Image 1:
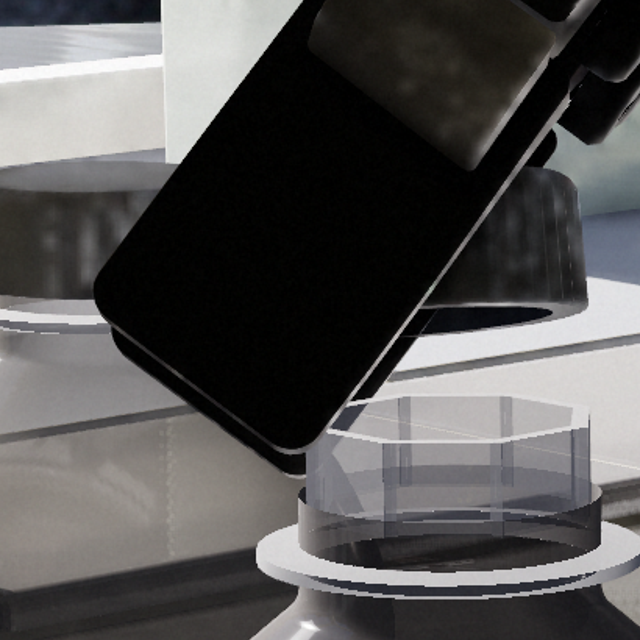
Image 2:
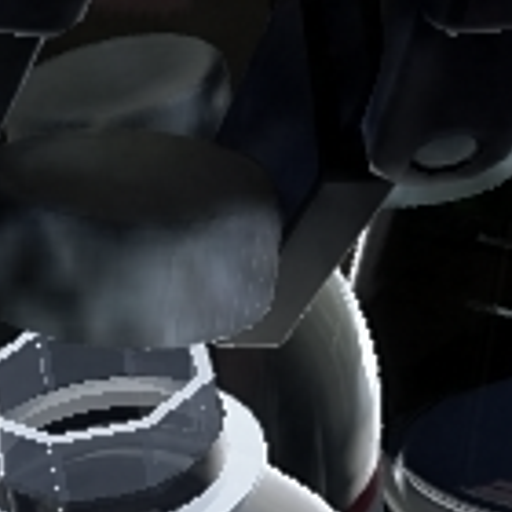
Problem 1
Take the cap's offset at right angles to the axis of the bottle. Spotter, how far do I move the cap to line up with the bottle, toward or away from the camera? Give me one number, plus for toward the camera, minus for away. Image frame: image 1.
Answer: +3.9 mm
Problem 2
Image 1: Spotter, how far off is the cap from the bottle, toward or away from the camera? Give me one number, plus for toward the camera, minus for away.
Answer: -3.9 mm
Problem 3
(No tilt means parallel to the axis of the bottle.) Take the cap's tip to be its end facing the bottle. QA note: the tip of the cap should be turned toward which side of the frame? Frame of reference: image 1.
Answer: Left
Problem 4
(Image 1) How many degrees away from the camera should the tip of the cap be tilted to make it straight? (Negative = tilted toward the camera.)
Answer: 14°
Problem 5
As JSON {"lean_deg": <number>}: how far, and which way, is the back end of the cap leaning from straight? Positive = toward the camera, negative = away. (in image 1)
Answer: {"lean_deg": -14}
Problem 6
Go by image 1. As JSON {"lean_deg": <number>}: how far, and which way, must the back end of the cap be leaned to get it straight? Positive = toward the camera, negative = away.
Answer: {"lean_deg": 14}
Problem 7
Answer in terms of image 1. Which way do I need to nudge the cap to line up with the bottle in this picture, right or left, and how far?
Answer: Right, 3.3 mm
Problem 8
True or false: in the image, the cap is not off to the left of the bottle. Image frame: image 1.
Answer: False
